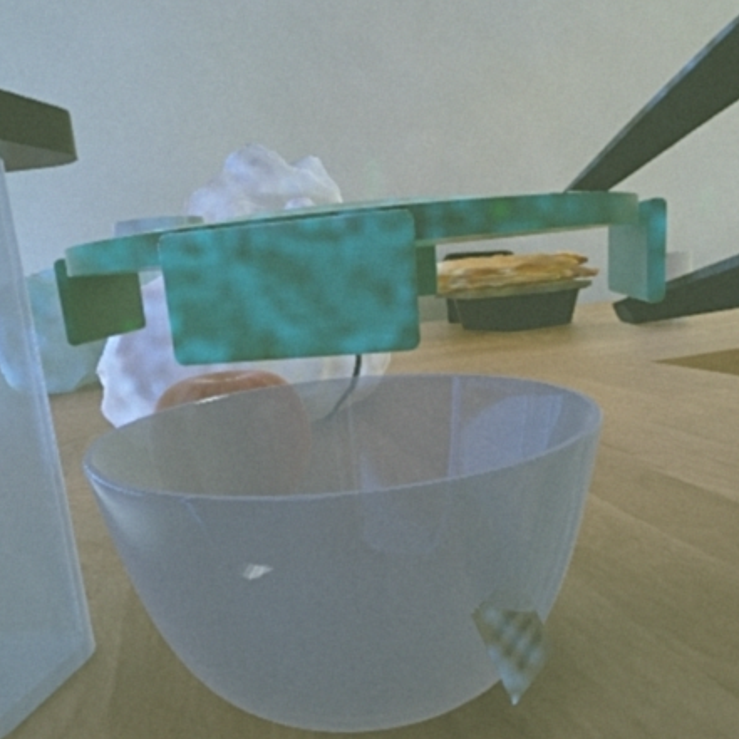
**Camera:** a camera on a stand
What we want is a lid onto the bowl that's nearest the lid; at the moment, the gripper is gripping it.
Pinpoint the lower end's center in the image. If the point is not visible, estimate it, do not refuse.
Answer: (352,318)

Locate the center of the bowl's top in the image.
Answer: (338,416)

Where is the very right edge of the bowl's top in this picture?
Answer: (586,393)

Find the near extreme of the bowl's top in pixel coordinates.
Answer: (339,496)

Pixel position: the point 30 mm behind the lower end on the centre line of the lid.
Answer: (343,205)

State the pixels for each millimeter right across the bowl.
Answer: 3.5

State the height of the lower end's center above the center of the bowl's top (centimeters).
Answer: 2.67 cm

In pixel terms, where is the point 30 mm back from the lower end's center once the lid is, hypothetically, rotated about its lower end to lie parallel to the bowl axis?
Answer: (342,205)

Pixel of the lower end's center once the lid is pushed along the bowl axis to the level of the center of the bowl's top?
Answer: (360,413)

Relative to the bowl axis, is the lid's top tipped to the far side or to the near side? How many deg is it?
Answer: near side, 1 degree

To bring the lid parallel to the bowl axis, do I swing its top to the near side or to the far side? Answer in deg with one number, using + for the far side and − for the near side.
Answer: +1

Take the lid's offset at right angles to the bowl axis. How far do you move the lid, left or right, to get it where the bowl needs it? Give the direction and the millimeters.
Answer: 6.4 mm left

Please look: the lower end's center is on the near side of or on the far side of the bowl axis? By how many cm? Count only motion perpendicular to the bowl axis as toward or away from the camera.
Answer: Hard to tell from this view: somewhere between 0.50 cm to the near side and 0.50 cm to the far side. A closer look or another angle would help.

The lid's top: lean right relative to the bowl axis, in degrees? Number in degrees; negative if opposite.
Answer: 0
